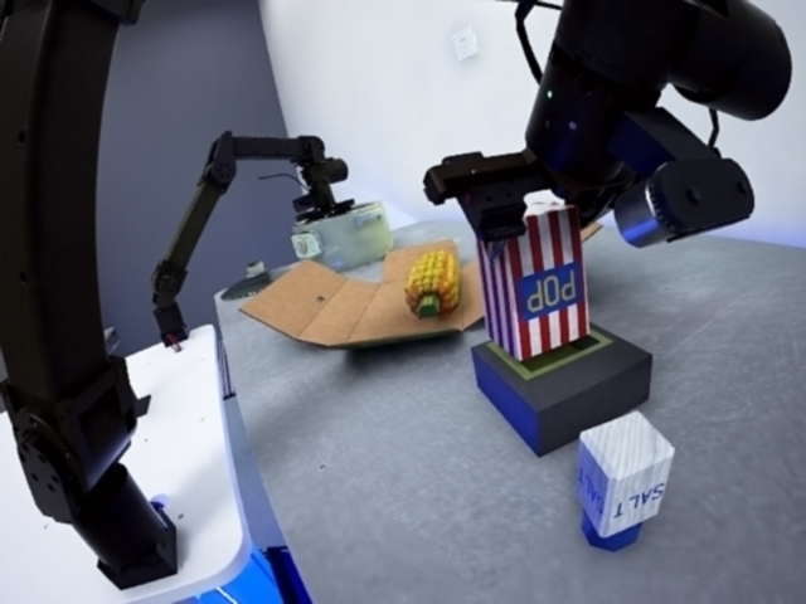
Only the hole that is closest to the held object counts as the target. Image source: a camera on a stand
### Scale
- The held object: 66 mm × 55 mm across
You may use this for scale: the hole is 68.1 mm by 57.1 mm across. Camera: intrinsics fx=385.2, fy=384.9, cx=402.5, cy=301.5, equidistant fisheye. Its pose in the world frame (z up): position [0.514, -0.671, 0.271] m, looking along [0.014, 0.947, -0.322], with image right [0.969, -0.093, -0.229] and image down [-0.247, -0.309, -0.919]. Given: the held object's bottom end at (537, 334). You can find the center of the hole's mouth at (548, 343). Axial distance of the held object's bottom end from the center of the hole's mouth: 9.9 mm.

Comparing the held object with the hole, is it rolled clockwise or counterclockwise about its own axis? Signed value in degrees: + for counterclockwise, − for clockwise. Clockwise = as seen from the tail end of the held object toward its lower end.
0

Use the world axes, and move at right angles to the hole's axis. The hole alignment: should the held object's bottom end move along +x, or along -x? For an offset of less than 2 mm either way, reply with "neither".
+x

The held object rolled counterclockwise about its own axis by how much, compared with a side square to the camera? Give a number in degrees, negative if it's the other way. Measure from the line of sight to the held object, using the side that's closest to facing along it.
30

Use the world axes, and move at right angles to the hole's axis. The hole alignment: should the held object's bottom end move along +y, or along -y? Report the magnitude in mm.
-y, 1.6 mm

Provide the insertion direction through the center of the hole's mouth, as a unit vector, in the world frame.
[0.00, 0.00, -1.00]

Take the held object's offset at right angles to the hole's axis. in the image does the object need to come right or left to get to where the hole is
right

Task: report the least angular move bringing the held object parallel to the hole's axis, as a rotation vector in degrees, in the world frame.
[0, -1, 0]

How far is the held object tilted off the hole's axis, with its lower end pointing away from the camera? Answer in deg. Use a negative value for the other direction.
0

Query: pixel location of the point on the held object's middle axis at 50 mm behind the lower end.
(531, 276)

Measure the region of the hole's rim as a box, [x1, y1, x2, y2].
[497, 319, 601, 372]

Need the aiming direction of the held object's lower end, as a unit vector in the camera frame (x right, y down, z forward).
[0.21, 0.92, 0.32]

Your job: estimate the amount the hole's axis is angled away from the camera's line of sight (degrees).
61°

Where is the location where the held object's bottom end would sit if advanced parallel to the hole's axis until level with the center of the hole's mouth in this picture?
(538, 345)

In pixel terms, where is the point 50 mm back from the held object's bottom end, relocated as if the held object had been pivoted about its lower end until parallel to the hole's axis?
(530, 276)
